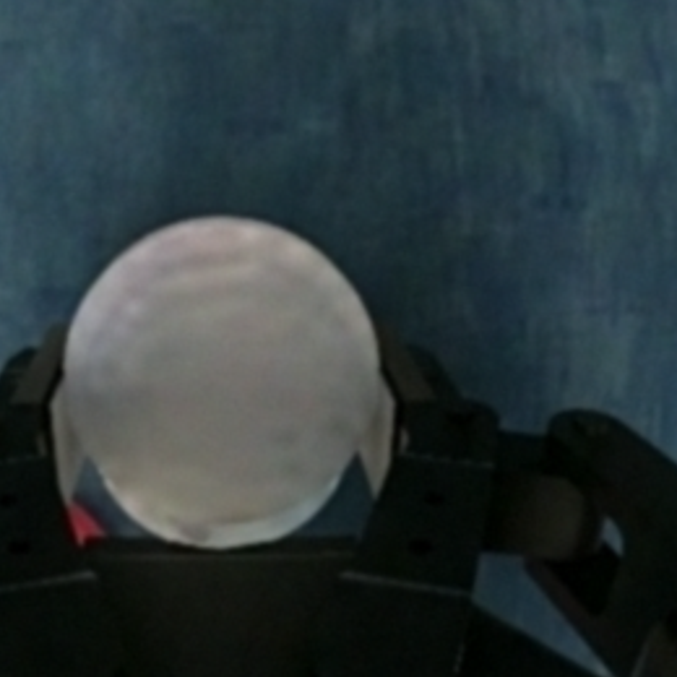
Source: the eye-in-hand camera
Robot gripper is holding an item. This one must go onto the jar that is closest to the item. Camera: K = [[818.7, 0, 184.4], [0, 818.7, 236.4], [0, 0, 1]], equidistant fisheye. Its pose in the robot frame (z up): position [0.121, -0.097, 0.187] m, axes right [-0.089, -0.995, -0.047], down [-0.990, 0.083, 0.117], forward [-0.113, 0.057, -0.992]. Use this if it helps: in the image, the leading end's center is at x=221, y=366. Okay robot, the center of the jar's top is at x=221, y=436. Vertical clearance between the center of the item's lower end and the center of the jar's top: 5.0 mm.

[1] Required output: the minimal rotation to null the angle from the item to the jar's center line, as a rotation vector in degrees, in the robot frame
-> [0, 0, 0]
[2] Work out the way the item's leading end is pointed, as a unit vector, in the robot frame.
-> [0.00, 0.00, -1.00]
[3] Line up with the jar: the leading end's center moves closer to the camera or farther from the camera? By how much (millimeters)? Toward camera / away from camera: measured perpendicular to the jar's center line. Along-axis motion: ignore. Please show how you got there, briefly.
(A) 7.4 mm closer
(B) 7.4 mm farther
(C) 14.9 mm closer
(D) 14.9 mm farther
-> Leading end at x=221, y=366, jar at x=221, y=436
Gap along the axis ≈ 5.0 mm
Pushed straight on, it lands at x=221, y=358
Its miss has a component of 77.6 px closer to the camera
Scale that way ≈ 5.22 px/mm
Offset = 77.6 / 5.22 = 14.9 mm
So: D
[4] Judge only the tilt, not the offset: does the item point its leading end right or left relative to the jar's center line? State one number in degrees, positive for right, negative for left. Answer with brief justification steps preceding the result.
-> Leading end at x=221, y=366
10 mm back along its center line: x=221, y=382
If it were straight, that would be at x=221, y=383
The difference has a component of 0.1 px right
At about 6.2 px/mm, that's 0.1 / 6.2 = 0.0 mm
Its back end leans asin(0.0 / 10) = 0° that way
So: 0
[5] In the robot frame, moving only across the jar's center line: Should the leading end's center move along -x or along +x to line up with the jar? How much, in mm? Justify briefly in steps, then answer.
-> Move right ≈ 0.1 mm, along [-0.09, -1.00, 0.00]
Move farther from the camera ≈ 14.9 mm, along [-1.00, 0.09, 0.00]
x: 0.1 × -0.09 + 14.9 × -1.0 = -14.9 mm
So: 14.9 mm -x
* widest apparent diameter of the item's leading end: 297 px
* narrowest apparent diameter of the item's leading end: 283 px
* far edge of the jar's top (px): x=219, y=551
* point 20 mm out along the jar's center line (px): x=220, y=479
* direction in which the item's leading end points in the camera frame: [0.05, -0.12, 0.99]
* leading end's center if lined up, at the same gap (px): x=221, y=446
